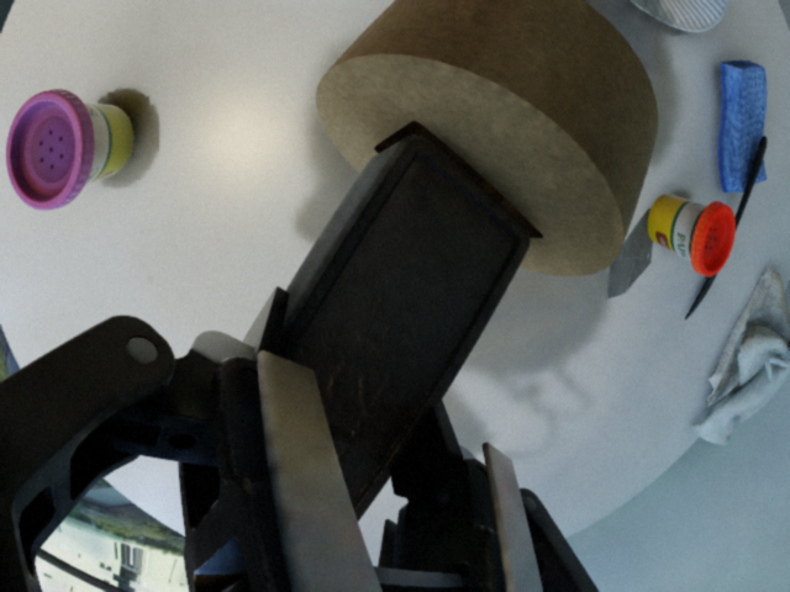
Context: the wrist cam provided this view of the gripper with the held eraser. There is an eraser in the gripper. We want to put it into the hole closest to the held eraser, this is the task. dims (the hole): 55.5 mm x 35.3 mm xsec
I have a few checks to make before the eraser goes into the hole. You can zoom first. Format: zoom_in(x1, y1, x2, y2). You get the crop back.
zoom_in(260, 10, 690, 440)
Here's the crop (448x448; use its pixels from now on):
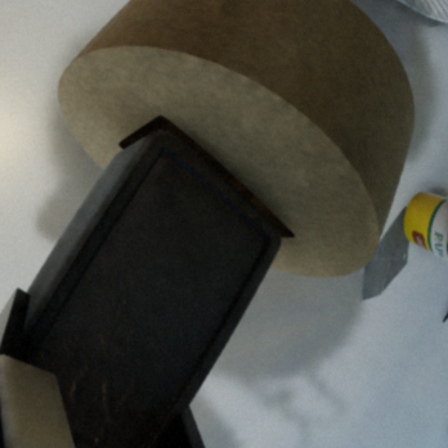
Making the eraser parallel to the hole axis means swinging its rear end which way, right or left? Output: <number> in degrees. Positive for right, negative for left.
0.6
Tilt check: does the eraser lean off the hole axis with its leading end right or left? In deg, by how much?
0.6 degrees right
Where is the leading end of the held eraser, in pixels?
(203, 186)
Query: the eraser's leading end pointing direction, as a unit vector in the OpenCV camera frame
[0.52, -0.85, 0.05]
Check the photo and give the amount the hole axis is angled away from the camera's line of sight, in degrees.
66.6
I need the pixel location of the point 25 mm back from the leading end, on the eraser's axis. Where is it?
(160, 256)
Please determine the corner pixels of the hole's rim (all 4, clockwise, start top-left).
(116, 144), (161, 113), (297, 237), (231, 235)
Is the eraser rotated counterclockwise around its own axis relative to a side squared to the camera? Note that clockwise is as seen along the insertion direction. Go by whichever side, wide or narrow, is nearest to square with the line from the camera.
No
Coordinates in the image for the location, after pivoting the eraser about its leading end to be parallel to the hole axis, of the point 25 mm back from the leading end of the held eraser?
(161, 256)
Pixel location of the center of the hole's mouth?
(204, 186)
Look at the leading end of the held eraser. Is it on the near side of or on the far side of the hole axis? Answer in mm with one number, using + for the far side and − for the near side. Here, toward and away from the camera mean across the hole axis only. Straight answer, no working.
-5.5
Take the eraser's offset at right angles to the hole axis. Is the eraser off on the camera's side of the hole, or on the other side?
the camera's side
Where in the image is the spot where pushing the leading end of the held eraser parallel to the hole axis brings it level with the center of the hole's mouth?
(207, 179)
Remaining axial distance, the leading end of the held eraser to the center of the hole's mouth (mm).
2.5 mm
